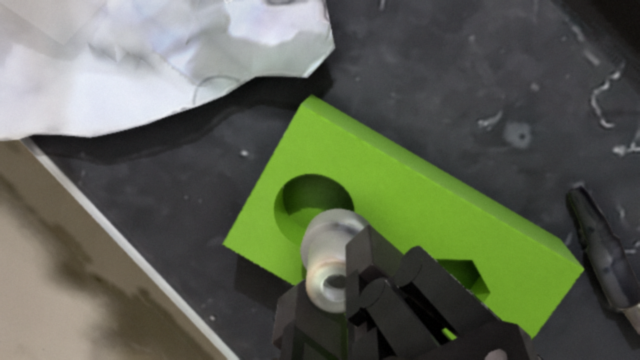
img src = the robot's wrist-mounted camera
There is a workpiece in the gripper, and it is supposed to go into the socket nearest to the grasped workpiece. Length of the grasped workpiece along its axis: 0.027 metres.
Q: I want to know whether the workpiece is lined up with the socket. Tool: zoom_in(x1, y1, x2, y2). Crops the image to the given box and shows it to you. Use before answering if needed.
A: zoom_in(210, 140, 430, 360)
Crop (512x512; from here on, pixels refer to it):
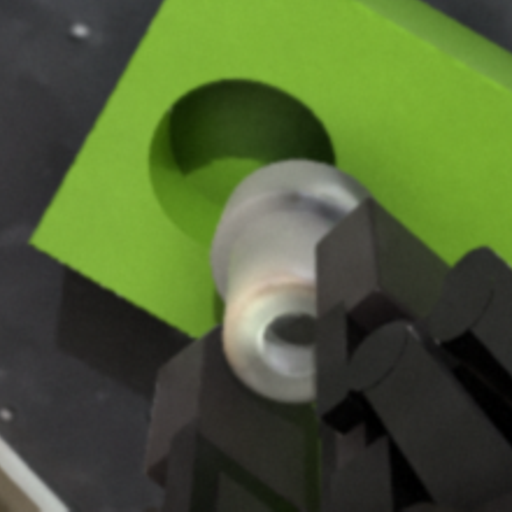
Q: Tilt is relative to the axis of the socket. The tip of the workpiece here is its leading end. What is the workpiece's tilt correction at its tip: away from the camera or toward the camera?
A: The tip needs 8° away from the camera.
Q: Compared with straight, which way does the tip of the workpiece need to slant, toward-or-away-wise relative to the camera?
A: Away from the camera
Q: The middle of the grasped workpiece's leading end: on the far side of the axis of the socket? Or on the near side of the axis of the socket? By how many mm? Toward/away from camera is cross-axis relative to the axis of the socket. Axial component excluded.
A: Far side, 4.8 mm
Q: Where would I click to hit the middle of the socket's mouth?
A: x=241, y=169
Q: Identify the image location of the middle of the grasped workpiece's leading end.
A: x=305, y=235
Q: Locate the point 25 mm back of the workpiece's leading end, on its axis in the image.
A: x=272, y=339
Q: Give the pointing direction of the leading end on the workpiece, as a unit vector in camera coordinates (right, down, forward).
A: [0.17, -0.35, 0.92]
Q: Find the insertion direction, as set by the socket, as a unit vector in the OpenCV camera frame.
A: [0.10, -0.23, 0.97]
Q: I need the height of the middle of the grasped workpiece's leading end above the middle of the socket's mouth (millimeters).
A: 2.8 mm
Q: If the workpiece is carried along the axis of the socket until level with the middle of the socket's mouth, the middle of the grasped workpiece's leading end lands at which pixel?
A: x=307, y=228
